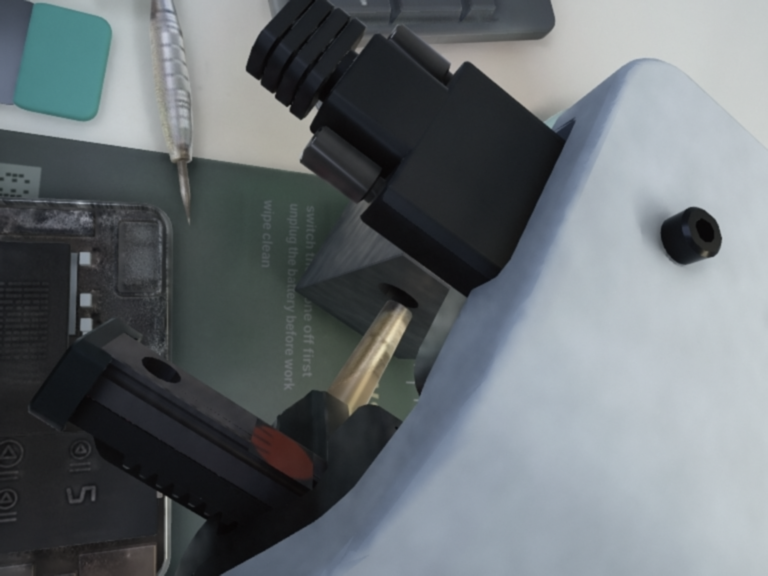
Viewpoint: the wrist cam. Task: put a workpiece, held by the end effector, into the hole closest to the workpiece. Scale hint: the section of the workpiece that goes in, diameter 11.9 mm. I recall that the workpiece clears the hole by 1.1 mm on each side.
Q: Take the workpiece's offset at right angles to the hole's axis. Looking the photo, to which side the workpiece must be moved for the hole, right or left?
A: Left

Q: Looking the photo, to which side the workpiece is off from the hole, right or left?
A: Right

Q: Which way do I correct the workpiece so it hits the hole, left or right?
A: left

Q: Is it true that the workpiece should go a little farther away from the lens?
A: No

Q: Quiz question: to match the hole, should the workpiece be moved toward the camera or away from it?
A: Toward it
